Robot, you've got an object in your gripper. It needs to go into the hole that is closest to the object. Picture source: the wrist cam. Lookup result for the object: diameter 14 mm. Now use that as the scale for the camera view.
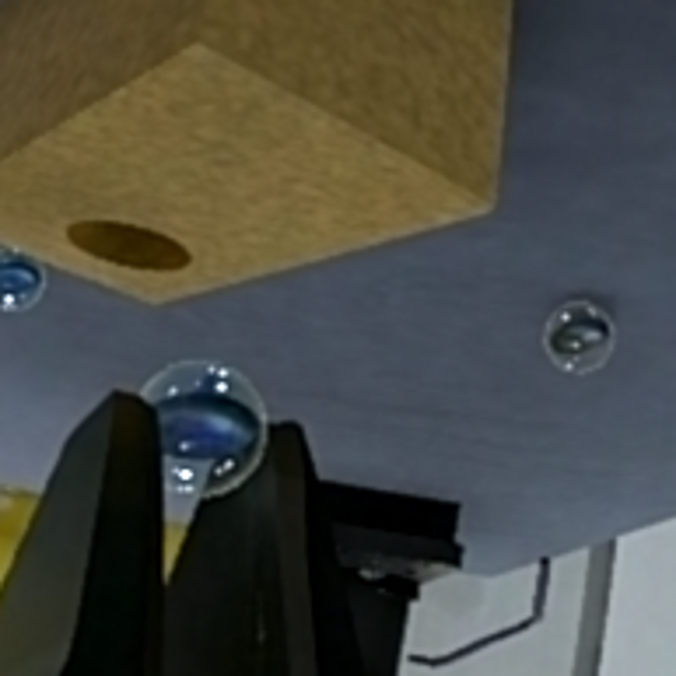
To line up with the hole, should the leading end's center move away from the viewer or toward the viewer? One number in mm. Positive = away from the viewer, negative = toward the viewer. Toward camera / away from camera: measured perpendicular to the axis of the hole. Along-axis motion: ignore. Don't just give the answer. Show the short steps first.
Leading end at (198, 373), hole at (128, 247)
Gap along the axis ≈ 15.8 mm
Pushed straight in, it lands at (225, 238)
Its miss has a component of 29.1 px toward the viewer
Scale that way ≈ 2.97 px/mm
Offset = 29.1 / 2.97 = 9.8 mm
Answer: 9.8
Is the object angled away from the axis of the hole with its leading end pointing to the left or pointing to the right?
Left
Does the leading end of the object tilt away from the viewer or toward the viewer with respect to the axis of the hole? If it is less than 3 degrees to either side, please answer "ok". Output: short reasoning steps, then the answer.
If it were straight, the object would be seen about 76° from end-on
It's seen about 53° from end-on
Its rear end leans 76 - 53 = 23° toward the viewer, so its leading end points away from the viewer
Answer: Away
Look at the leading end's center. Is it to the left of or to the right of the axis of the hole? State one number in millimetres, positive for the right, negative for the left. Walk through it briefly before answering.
Leading end at (198, 373), hole at (128, 247)
Gap along the axis ≈ 15.8 mm
Pushed straight in, it lands at (225, 238)
Its miss has a component of 93.1 px to the right
Scale that way ≈ 8.65 px/mm
Offset = 93.1 / 8.65 = 10.8 mm
Answer: 10.8
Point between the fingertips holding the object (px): (158, 458)
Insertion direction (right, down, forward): [0.20, -0.92, 0.34]
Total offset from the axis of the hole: 14.6 mm
